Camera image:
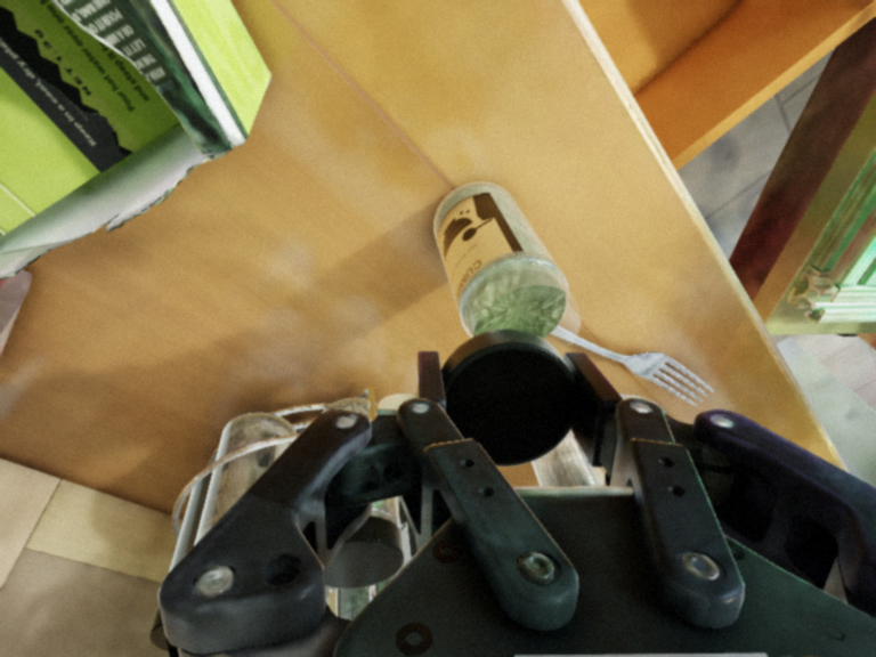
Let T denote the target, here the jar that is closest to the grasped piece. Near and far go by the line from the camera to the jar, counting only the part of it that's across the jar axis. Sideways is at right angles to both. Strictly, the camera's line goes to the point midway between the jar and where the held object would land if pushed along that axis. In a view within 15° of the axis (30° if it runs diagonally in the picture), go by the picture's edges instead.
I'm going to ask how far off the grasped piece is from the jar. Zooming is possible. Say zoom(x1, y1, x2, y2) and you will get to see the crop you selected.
zoom(330, 230, 640, 540)
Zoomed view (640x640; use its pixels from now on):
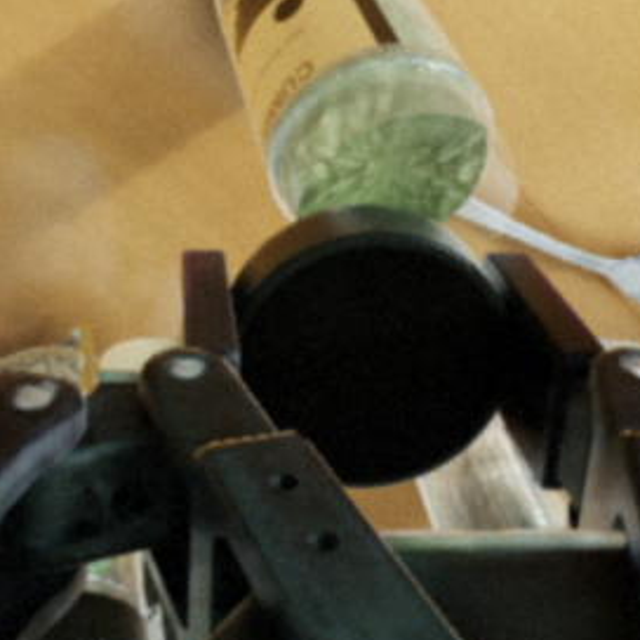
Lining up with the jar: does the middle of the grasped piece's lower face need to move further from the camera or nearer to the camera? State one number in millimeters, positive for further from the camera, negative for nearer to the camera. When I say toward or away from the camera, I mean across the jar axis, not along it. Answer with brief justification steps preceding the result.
Leading end at (357, 331), jar at (388, 169)
Gap along the axis ≈ 29.1 mm
Pushed straight on, it lands at (318, 220)
Its miss has a component of 20.4 px further from the camera
Scale that way ≈ 4.1 px/mm
Offset = 20.4 / 4.1 = 5.0 mm
=> -5.0
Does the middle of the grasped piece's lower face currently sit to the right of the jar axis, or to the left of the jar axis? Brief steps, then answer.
Leading end at (357, 331), jar at (388, 169)
Gap along the axis ≈ 29.1 mm
Pushed straight on, it lands at (318, 220)
Its miss has a component of 84.8 px to the left
Scale that way ≈ 5.45 px/mm
Offset = 84.8 / 5.45 = 15.6 mm
=> Left
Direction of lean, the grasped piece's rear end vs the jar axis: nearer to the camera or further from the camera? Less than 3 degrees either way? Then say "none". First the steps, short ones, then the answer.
Leading end at (357, 331)
10 mm back along its center line: (367, 361)
If it were straight, that would be at (373, 376)
The difference has a component of 13.1 px nearer to the camera
At about 4.2 px/mm, that's 13.1 / 4.2 = 3.1 mm
Its rear end leans asin(3.1 / 10) = 18° that way, so its leading end points further from the camera
=> Nearer
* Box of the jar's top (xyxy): [289, 81, 487, 247]
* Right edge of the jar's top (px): (485, 130)
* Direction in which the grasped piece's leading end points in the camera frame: [-0.04, -0.36, 0.93]
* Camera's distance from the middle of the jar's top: 18.7 cm
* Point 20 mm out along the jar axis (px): (422, 240)
